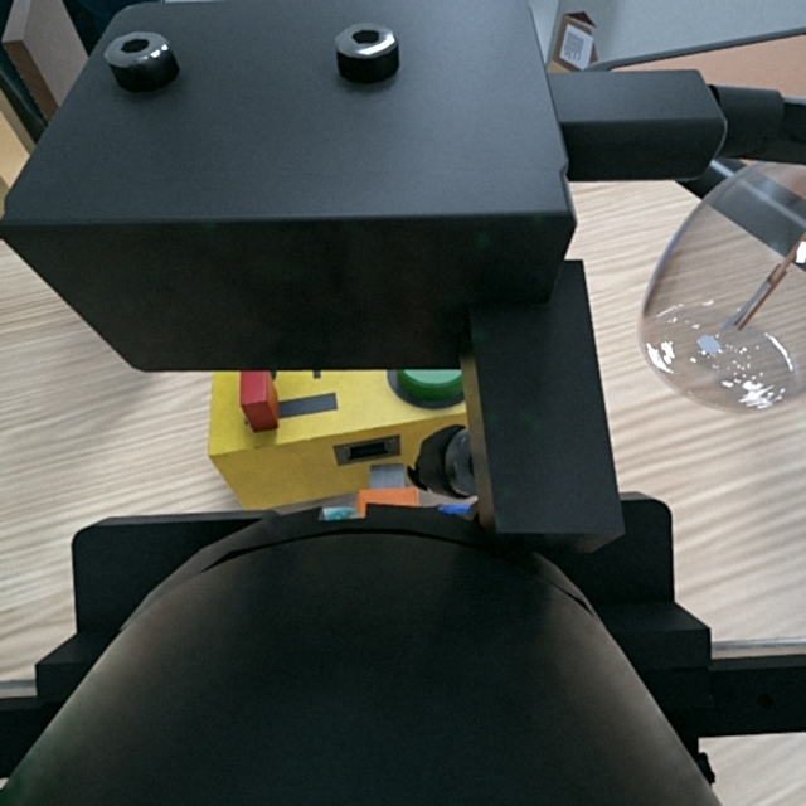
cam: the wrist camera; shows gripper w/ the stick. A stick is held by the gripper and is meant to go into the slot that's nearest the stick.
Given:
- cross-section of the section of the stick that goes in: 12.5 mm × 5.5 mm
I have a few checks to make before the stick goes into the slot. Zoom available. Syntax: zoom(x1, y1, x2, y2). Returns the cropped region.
zoom(310, 420, 440, 550)
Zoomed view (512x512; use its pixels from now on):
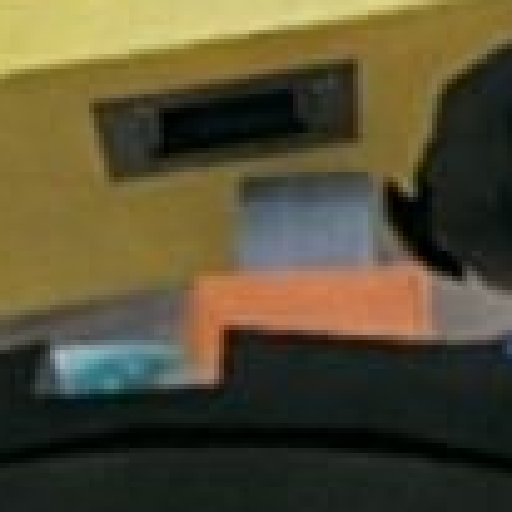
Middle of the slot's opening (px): (230, 122)
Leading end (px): (306, 189)
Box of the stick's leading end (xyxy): [235, 164, 374, 214]
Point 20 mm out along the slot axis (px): (264, 319)
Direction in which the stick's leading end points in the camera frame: [-0.04, -0.57, 0.82]
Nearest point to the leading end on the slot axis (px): (239, 178)
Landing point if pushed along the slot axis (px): (295, 135)
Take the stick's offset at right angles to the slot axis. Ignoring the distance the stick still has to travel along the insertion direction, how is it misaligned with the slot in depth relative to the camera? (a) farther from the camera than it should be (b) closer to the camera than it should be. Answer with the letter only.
a
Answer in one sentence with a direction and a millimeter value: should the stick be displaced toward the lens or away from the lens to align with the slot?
It should be displaced 4.5 mm toward the lens.
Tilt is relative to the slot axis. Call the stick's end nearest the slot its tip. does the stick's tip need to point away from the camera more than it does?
no
